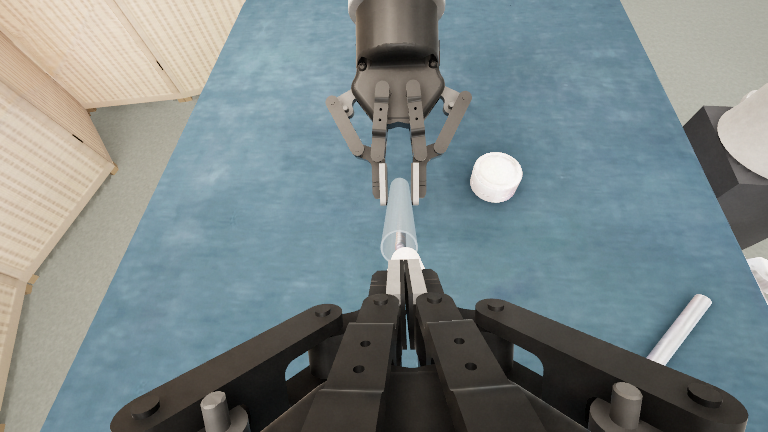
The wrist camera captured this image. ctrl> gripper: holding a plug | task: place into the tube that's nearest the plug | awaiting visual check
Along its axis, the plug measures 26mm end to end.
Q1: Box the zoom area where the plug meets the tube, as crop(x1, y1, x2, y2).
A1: crop(350, 210, 450, 310)
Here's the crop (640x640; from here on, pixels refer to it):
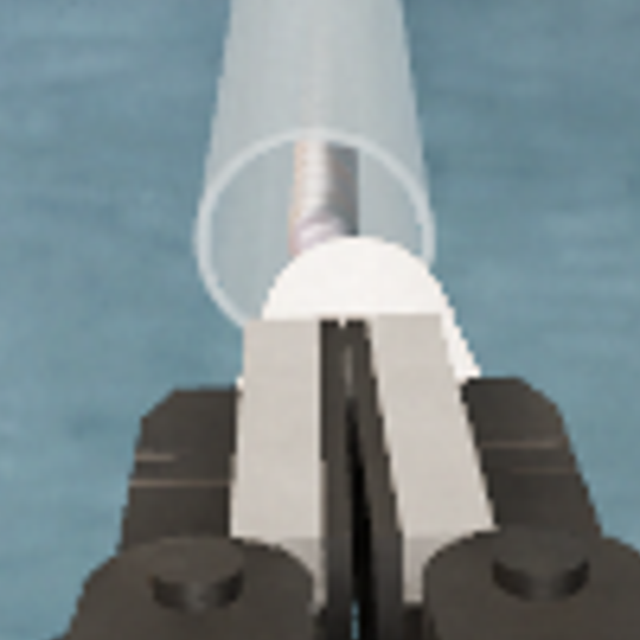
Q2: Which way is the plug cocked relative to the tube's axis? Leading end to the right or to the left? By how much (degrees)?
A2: 0°
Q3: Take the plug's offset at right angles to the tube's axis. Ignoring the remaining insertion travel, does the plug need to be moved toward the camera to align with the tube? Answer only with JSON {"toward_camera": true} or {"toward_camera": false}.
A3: {"toward_camera": true}
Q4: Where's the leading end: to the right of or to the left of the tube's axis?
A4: Right
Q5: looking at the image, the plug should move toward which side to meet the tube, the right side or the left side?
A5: the left side
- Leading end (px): (355, 319)
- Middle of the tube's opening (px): (314, 243)
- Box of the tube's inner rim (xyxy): [210, 142, 418, 342]
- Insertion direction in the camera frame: [0.04, -0.25, 0.97]
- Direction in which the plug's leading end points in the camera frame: [0.04, -0.28, 0.96]
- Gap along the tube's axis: 11 mm
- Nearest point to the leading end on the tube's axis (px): (314, 287)
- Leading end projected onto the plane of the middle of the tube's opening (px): (353, 274)
